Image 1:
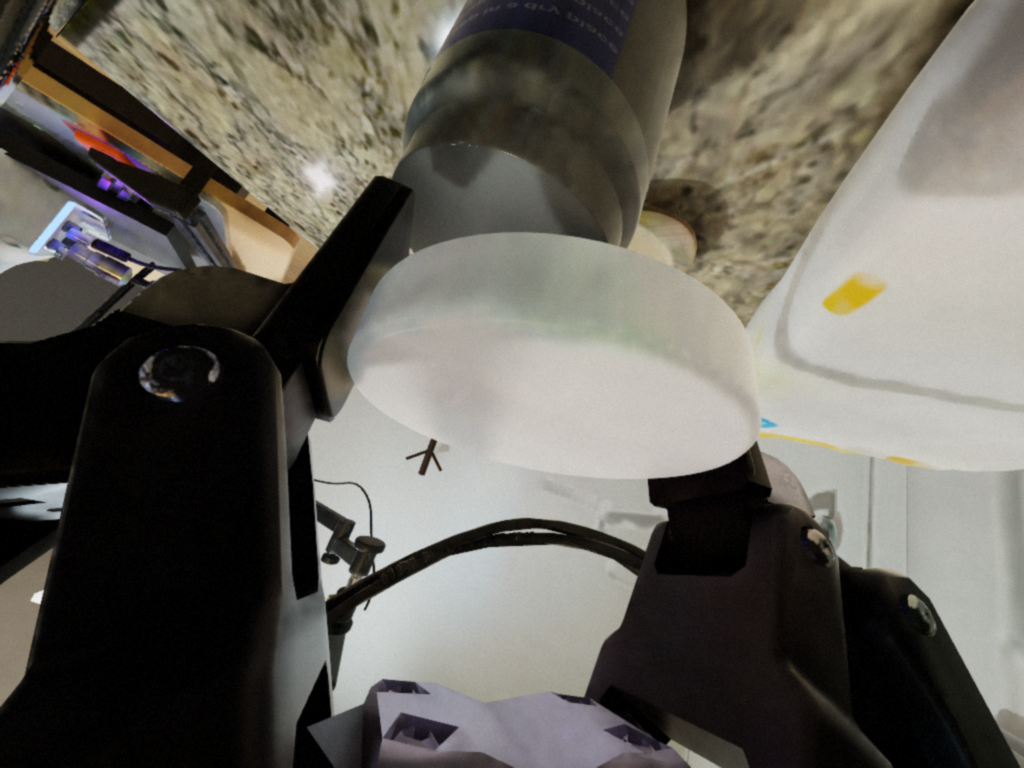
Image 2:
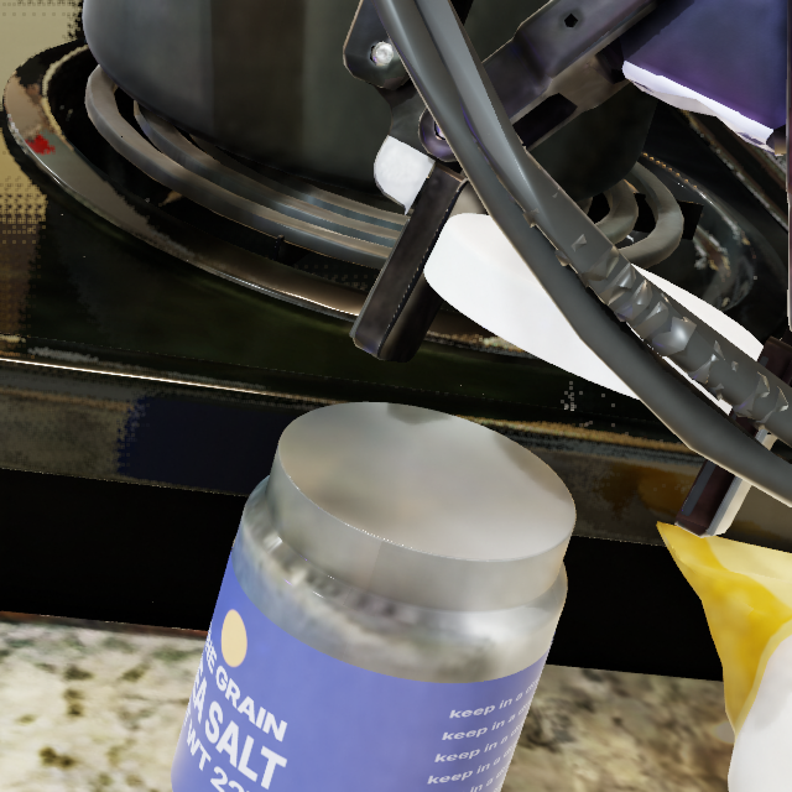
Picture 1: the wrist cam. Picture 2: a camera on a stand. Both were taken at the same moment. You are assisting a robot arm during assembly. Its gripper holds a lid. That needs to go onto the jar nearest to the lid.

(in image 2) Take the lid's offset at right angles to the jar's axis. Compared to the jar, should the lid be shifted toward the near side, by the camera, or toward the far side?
Toward the near side, 11.1 mm.
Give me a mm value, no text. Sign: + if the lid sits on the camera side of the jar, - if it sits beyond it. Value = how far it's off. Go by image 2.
-11.1
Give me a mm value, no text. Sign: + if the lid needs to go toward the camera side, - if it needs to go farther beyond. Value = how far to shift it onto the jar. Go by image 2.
11.1
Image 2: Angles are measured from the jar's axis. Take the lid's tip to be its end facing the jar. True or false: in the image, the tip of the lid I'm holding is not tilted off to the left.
False
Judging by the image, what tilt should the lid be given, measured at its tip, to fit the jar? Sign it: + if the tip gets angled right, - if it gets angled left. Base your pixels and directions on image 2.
7°
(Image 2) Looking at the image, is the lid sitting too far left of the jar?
No
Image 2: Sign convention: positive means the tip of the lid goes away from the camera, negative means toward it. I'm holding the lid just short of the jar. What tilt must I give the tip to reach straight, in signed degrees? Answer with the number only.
10
